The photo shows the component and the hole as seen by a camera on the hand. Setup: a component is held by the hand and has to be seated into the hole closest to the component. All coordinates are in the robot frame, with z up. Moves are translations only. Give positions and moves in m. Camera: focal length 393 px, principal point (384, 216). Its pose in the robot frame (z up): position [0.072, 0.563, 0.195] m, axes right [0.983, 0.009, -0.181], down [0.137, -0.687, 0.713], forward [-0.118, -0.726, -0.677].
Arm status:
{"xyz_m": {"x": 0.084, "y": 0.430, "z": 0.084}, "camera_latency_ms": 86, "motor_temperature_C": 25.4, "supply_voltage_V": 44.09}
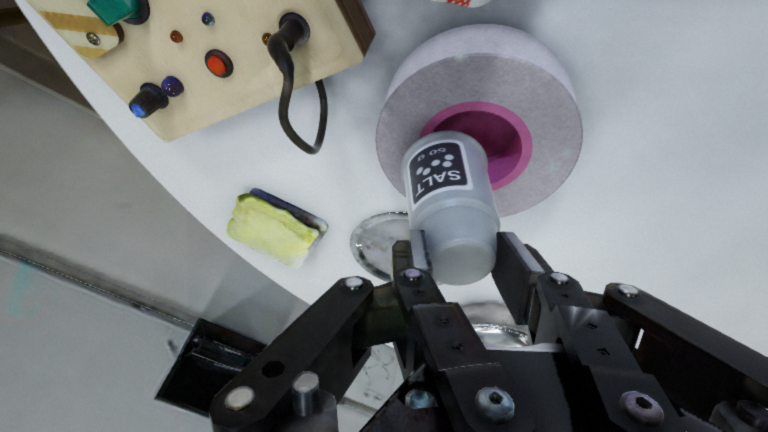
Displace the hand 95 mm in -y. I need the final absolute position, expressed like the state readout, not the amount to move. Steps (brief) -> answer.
Now at {"x": 0.084, "y": 0.430, "z": 0.084}
Move by {"x": 0.000, "y": -0.095, "z": 0.000}
x: 0.084 + 0.000 = 0.084
y: 0.430 - 0.095 = 0.335
z: 0.084 + 0.000 = 0.084
So: {"x": 0.084, "y": 0.335, "z": 0.084}
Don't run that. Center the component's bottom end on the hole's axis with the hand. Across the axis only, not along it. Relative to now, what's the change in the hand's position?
{"x": 0.014, "y": 0.008, "z": 0.000}
